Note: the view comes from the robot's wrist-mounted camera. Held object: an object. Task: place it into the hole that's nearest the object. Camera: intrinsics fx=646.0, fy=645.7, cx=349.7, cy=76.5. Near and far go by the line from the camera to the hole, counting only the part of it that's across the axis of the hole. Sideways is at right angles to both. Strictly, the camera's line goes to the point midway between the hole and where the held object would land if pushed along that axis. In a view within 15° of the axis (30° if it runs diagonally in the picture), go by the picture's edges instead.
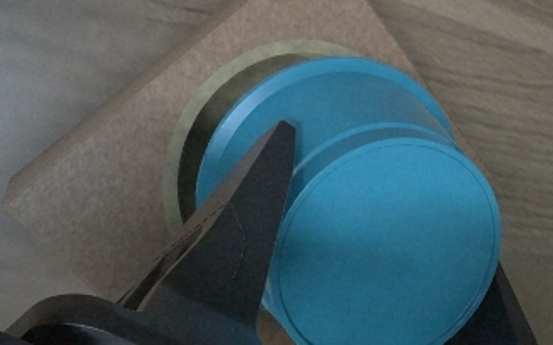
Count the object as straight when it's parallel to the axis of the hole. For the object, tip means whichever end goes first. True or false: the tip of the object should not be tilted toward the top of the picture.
True
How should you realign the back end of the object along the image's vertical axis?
Tilt it up
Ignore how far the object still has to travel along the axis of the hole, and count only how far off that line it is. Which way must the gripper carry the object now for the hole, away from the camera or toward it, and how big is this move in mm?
Away from the camera, 1.4 mm.
